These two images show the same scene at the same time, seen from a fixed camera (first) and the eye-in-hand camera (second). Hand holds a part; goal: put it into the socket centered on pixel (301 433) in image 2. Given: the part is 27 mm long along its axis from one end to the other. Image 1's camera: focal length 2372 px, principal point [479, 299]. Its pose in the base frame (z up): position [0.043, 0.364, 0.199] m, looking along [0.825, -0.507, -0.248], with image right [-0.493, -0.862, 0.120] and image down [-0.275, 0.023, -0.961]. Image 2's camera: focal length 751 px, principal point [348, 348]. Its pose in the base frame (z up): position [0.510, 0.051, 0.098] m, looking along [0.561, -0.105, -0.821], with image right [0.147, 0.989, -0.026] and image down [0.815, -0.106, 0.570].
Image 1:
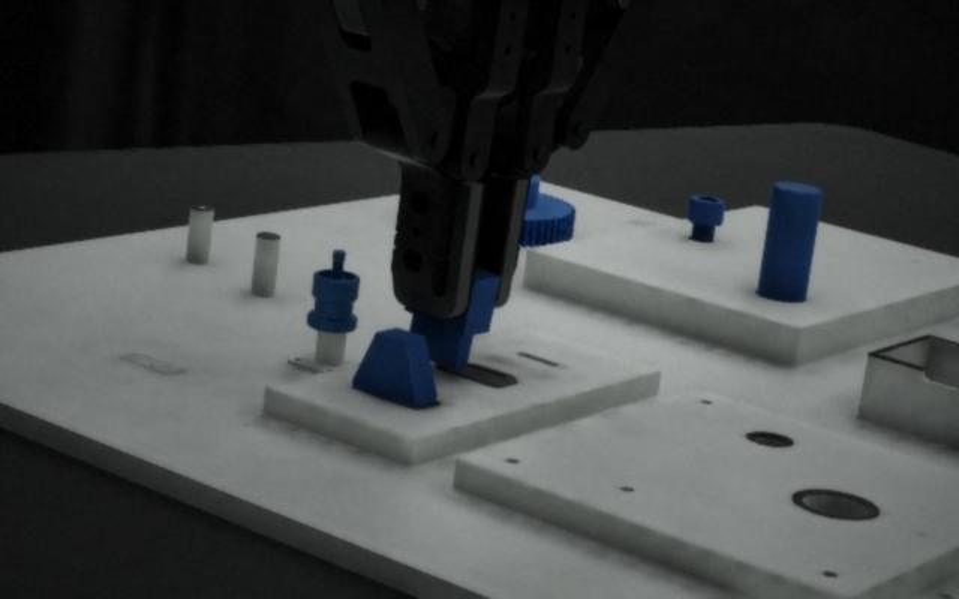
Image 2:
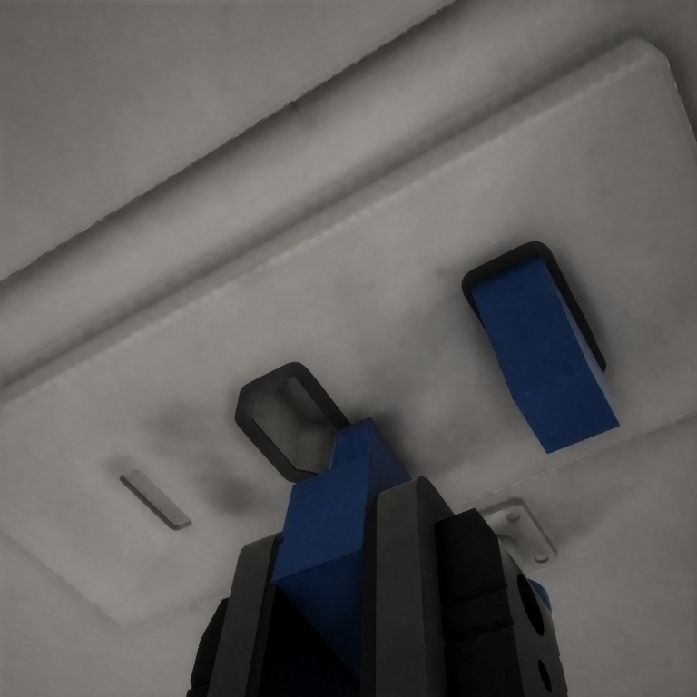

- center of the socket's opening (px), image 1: [479, 373]
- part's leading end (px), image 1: [438, 358]
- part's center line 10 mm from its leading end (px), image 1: [445, 324]
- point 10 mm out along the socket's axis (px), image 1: [484, 339]
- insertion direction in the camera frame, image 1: [-0.12, 0.96, 0.25]
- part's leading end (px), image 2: [377, 471]
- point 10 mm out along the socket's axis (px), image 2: [295, 483]
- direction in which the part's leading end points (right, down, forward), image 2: [0.09, -0.50, 0.86]
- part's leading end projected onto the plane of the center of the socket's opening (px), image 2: [377, 456]
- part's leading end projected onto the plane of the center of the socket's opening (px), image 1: [437, 369]
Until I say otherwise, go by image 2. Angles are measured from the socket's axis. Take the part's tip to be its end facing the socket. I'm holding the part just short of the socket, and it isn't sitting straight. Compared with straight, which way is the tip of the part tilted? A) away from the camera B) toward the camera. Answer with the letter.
A
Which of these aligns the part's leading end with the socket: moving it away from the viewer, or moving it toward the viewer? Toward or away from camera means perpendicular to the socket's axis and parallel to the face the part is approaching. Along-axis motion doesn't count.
toward
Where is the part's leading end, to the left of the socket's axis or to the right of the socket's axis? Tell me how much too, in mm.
right, 11 mm
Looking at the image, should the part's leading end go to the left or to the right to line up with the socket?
left
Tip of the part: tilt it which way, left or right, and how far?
4° to the left
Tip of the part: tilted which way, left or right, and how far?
4° to the right
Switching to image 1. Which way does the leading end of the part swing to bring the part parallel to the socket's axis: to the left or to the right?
right
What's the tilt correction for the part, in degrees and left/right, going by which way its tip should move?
5° right
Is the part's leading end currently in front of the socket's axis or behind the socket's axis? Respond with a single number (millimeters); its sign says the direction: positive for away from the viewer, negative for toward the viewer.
0
